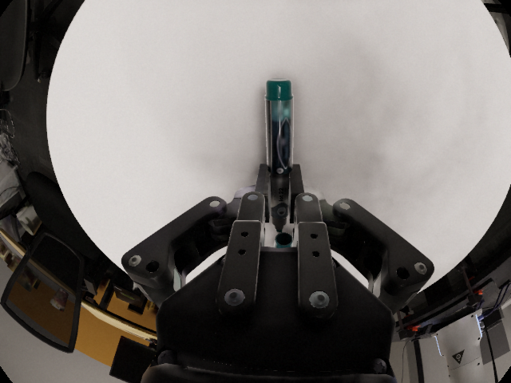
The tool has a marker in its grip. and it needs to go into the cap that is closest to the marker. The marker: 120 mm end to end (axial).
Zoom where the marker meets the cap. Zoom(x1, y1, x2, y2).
zoom(230, 180, 330, 280)
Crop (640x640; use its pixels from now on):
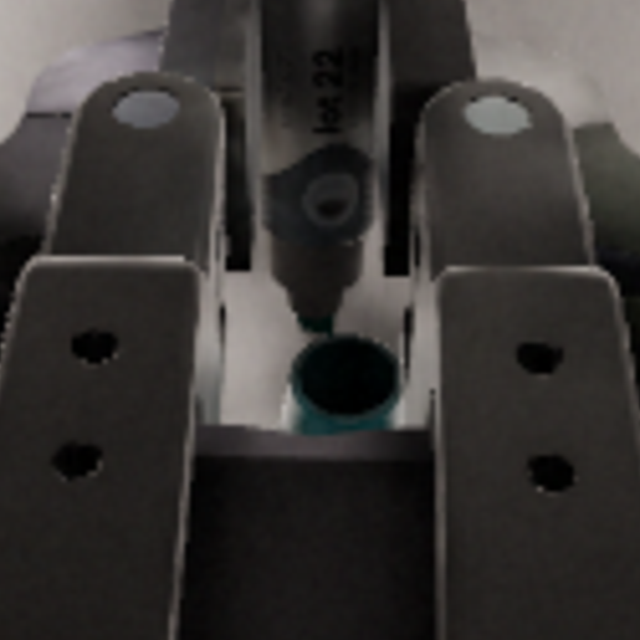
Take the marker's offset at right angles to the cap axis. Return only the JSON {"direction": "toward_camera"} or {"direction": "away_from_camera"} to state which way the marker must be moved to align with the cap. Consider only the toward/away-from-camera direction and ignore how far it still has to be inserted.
{"direction": "away_from_camera"}
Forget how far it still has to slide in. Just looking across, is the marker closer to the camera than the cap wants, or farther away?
closer
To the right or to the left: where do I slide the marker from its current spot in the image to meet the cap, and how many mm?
To the right, 4 mm
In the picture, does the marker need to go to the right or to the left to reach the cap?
It needs to go to the right.
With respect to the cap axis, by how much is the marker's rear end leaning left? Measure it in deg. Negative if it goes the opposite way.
0.6
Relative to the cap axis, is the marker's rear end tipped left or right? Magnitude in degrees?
0.6° left
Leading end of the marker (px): x=320, y=328
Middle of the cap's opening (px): x=347, y=376
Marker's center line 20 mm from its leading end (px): x=323, y=221
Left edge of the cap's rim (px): x=298, y=373
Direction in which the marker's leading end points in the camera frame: [0.06, 0.77, 0.63]
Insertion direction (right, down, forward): [0.05, 0.78, 0.62]
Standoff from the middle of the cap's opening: 12 mm
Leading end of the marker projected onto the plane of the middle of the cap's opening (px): x=317, y=386
